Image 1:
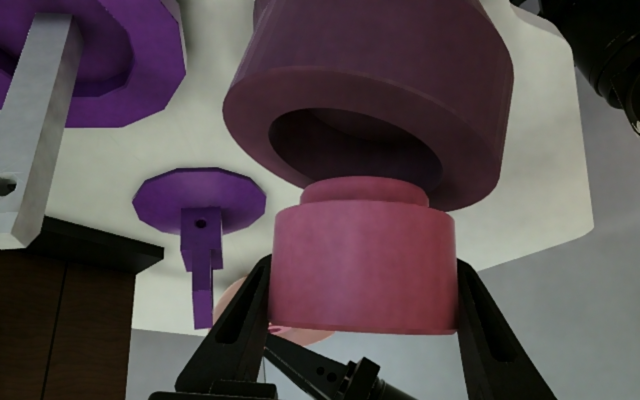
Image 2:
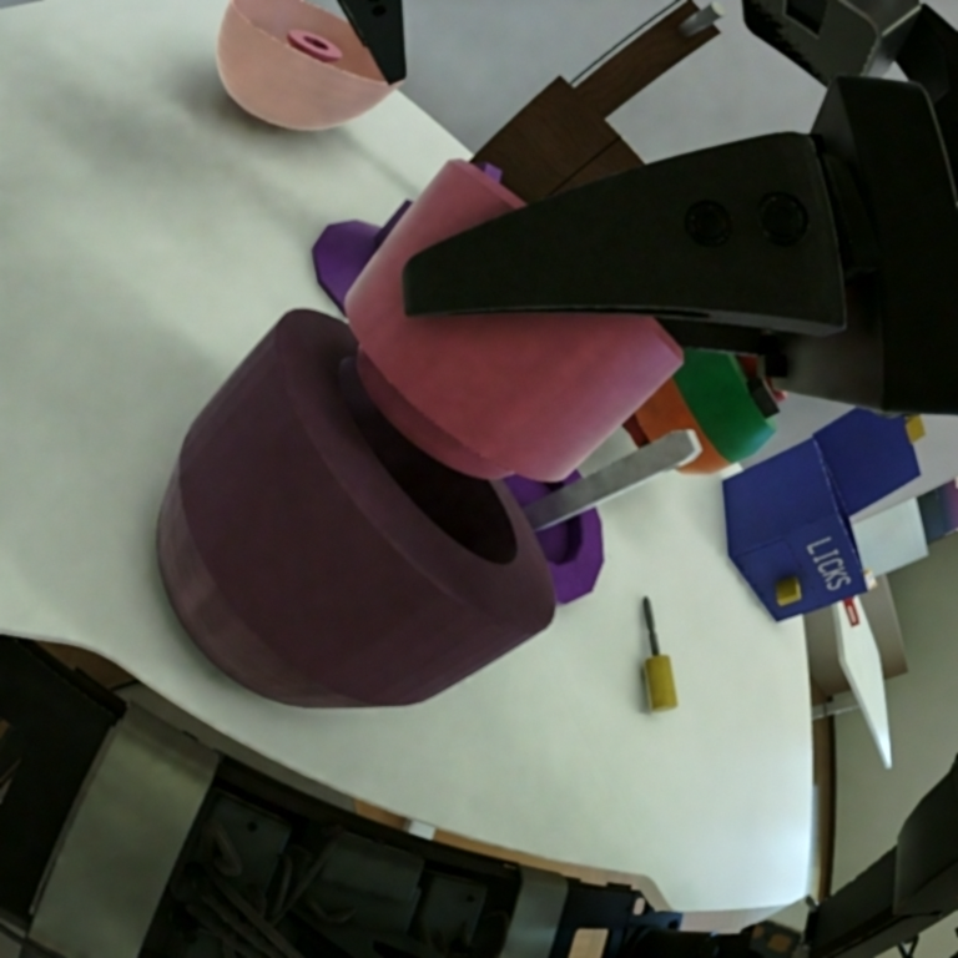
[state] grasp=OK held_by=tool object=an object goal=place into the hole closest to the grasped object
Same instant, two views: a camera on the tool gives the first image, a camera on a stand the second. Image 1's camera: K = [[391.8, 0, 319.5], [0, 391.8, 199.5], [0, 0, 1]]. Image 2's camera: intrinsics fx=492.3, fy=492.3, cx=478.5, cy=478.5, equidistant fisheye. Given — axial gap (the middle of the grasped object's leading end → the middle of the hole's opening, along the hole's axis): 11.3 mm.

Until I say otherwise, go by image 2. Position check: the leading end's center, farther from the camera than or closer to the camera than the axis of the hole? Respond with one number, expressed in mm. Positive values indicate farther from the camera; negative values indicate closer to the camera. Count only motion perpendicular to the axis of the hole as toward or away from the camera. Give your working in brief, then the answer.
Image 2: leading end at (438, 406), hole at (435, 454)
Image 1: leading end at (363, 195), hole at (352, 161)
Let g be the gap along the axis, d the offset away from image 2's camera, and s the offset downward in image 2
s ≈ -9.8 mm
In image 2 it looks 9.3 mm out along the axis: 0.96 g + 0.27 d + 0.01 s = 9.3
In image 1 it looks 8.8 mm across the axis (right is positive): -0.93 d - 0.38 s = 8.8
Solving: g = 11.3 mm, d = -5.5 mm
Final answer: -5.5
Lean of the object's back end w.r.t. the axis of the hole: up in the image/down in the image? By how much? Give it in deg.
up, 8 degrees
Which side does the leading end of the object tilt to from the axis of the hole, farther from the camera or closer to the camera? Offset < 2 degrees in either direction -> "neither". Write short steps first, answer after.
If it were straight, the object would be seen about 78° from end-on
It's seen about 67° from end-on
Its back end leans 78 - 67 = 11° closer to the camera, so its leading end points farther from the camera
Final answer: farther
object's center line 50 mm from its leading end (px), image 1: (360, 312)
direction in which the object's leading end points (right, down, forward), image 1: [0.05, -0.96, 0.27]
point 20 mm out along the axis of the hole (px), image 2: (487, 411)
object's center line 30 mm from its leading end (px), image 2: (508, 325)
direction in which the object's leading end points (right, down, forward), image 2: [-0.63, 0.65, 0.44]
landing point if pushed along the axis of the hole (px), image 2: (409, 432)
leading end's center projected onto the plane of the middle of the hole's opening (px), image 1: (369, 173)
